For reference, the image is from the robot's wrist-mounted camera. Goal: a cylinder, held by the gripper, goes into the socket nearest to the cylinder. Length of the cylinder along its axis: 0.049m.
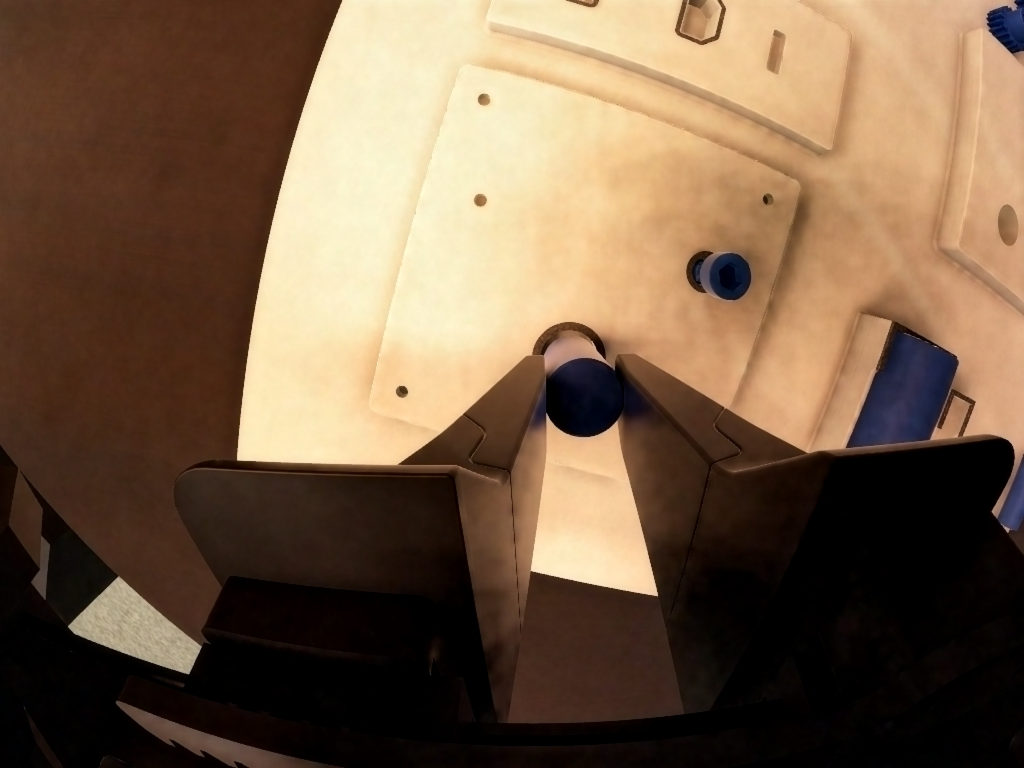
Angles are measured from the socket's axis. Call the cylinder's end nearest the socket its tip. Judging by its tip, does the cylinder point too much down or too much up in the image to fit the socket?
down
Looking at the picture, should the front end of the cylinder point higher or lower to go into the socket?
higher
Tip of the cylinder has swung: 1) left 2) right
2
